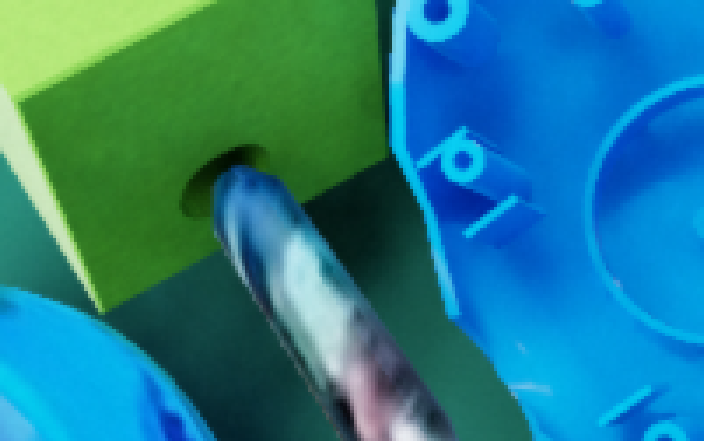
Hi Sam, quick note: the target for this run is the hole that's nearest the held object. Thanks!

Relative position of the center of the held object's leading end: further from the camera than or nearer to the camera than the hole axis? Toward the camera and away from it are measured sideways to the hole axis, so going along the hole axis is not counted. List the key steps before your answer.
Leading end at (230, 179), hole at (224, 181)
Gap along the axis ≈ 2.6 mm
Pushed straight in, it lands at (221, 167)
Its miss has a component of 14.1 px nearer to the camera
Scale that way ≈ 3.69 px/mm
Offset = 14.1 / 3.69 = 3.8 mm
Answer: nearer
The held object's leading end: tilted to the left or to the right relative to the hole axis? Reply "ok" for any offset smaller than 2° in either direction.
ok
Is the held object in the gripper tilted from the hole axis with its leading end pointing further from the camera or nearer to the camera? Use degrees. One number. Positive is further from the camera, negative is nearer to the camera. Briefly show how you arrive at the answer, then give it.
If it were straight, the held object would be seen about 58° from end-on
It's seen about 52° from end-on
Its back end leans 58 - 52 = 6° nearer to the camera, so its leading end points further from the camera
Answer: 6
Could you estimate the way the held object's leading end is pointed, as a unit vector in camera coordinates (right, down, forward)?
[-0.47, -0.68, 0.56]
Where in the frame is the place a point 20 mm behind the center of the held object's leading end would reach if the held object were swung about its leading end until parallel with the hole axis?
(301, 281)
